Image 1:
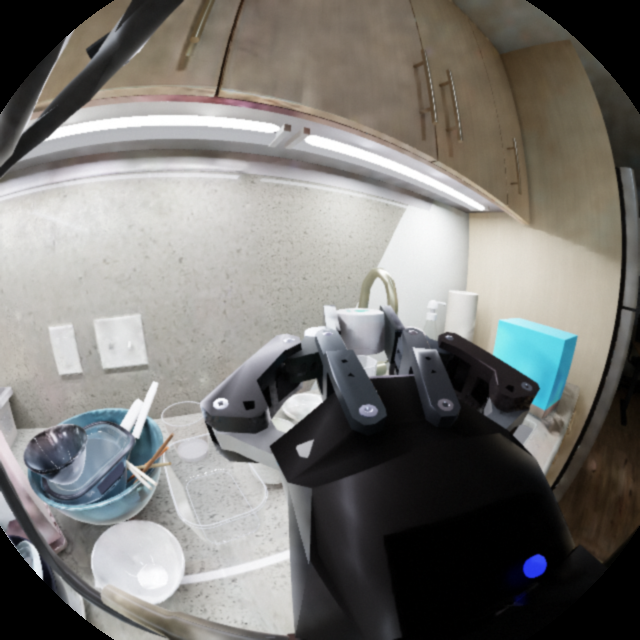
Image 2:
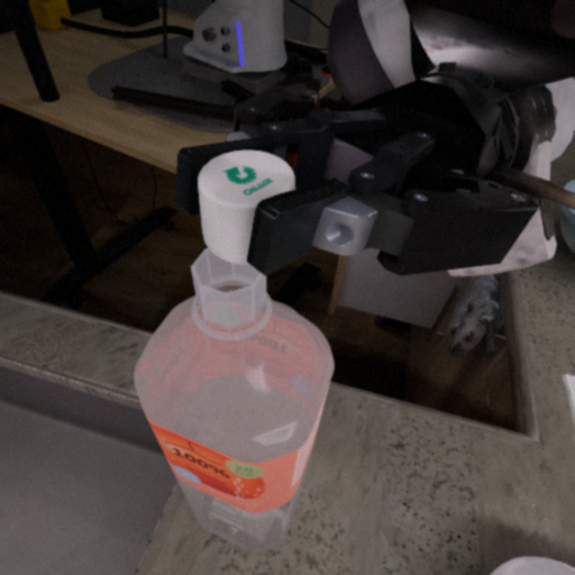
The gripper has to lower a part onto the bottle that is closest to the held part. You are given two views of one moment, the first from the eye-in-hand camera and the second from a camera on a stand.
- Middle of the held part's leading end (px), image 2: [250, 231]
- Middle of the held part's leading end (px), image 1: [358, 348]
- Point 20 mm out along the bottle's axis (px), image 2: [225, 223]
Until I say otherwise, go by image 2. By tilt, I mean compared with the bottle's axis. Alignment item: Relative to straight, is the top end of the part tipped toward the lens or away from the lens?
The top end is tipped 3° toward the lens.
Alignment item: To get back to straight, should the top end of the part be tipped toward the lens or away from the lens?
The top end should be tipped 3° away from the lens.
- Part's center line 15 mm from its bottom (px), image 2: [248, 196]
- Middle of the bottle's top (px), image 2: [228, 267]
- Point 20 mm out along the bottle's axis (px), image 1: [359, 332]
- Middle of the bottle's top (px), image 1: [357, 361]
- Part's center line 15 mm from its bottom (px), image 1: [359, 324]
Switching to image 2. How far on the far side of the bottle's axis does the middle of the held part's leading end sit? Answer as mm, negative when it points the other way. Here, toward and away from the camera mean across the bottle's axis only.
4.6
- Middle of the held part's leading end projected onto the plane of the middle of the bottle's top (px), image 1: [357, 366]
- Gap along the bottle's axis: 12.7 mm
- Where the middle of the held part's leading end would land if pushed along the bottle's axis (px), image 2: [251, 257]
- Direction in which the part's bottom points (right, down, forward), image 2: [-0.02, 0.63, 0.77]
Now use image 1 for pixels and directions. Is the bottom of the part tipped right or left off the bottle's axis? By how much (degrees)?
1° right
